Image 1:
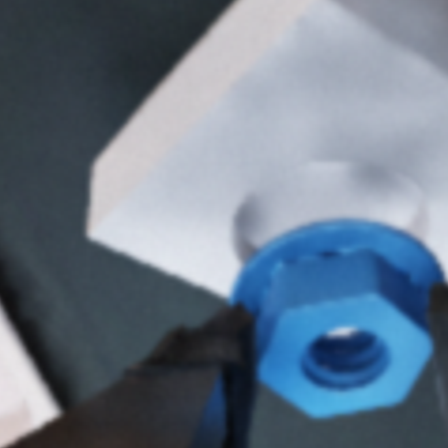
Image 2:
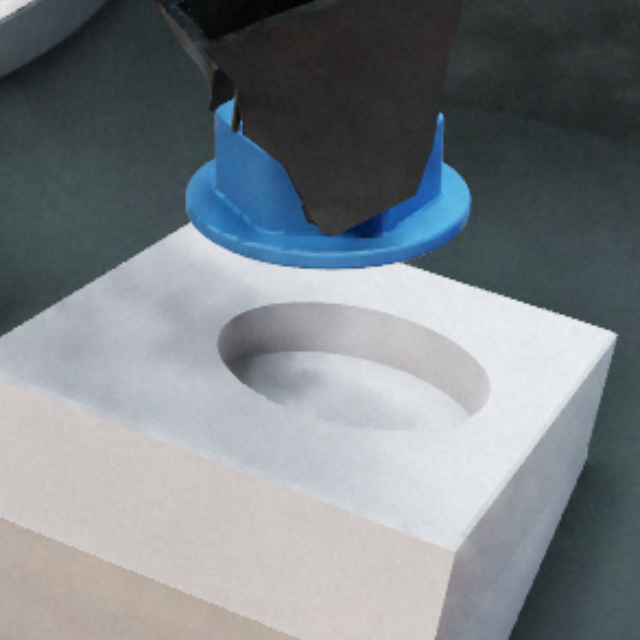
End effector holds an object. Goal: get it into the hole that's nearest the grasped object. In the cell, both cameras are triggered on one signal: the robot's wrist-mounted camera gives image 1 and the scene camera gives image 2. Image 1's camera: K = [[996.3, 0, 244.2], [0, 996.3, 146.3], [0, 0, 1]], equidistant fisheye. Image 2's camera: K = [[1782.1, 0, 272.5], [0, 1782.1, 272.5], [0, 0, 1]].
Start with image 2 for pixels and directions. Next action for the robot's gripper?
Tilt the object's back end 9° right and 5° farther from the camera, pivoting on its leading end. Shift the object 6.9 mm right and 4.0 mm farther from the camera. Then slide it straight in.
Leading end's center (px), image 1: [338, 302]
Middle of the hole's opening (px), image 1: [331, 231]
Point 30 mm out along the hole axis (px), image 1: [350, 375]
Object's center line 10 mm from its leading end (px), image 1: [344, 348]
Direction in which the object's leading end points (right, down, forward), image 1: [-0.01, -0.56, 0.83]
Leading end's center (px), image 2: [327, 207]
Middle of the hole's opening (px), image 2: [354, 361]
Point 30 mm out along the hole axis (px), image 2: [398, 142]
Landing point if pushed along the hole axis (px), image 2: [298, 364]
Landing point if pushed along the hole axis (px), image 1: [325, 201]
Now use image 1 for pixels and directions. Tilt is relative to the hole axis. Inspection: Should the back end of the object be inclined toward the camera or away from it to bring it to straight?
The back end should be inclined 10° away from the camera.
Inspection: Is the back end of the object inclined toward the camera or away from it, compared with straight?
The back end is inclined 10° toward the camera.
